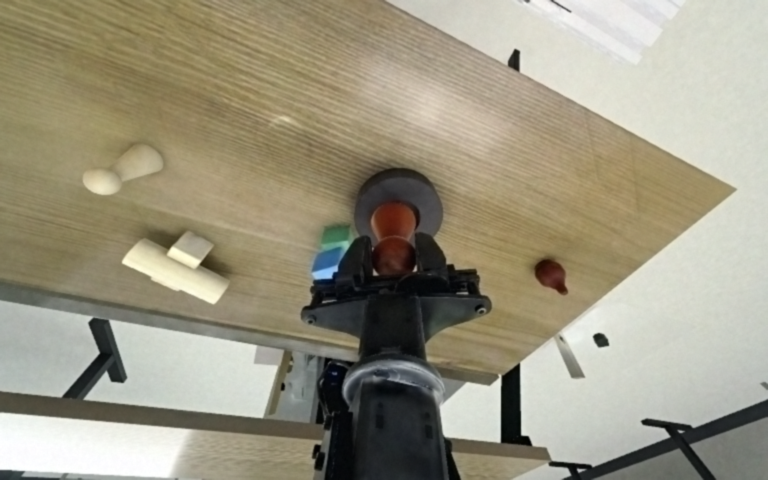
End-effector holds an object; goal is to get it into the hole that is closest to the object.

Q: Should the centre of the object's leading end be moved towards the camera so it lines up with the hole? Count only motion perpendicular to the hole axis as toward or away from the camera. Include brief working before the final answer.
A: Leading end at [393, 222], hole at [398, 219]
Gap along the axis ≈ 20.5 mm
Pushed straight in, it lands at [391, 211]
Its miss has a component of 9.3 px towards the camera
Scale that way ≈ 0.89 px/mm
Offset = 9.3 / 0.89 = 10.4 mm
Answer: no
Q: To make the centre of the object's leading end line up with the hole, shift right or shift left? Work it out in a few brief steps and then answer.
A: Leading end at [393, 222], hole at [398, 219]
Gap along the axis ≈ 20.5 mm
Pushed straight in, it lands at [391, 211]
Its miss has a component of 5.6 px left
Scale that way ≈ 1.03 px/mm
Offset = 5.6 / 1.03 = 5.4 mm
Answer: right
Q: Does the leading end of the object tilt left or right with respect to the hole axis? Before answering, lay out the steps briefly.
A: Leading end at [393, 222]
50 mm back along its center line: [393, 253]
If it were straight, that would be at [397, 258]
The difference has a component of 3.1 px left
At about 1.35 px/mm, that's 3.1 / 1.35 = 2.3 mm
Its back end leans asin(2.3 / 50) = 3° that way, so its leading end points right
Answer: right
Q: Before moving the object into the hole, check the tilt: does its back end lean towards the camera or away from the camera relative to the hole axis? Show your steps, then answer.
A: Leading end at [393, 222]
50 mm back along its center line: [393, 253]
If it were straight, that would be at [397, 258]
The difference has a component of 5.7 px towards the camera
At about 1.04 px/mm, that's 5.7 / 1.04 = 5.5 mm
Its back end leans asin(5.5 / 50) = 6° that way, so its leading end points away from the camera
Answer: towards
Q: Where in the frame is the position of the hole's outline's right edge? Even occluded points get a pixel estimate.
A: [420, 216]
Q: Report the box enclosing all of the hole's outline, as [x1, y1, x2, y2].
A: [377, 199, 420, 237]
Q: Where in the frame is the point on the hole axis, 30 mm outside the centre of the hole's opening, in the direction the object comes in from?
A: [401, 237]
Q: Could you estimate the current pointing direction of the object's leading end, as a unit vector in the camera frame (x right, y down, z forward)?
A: [0.02, -0.51, 0.86]
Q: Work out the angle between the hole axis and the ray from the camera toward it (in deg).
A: 32
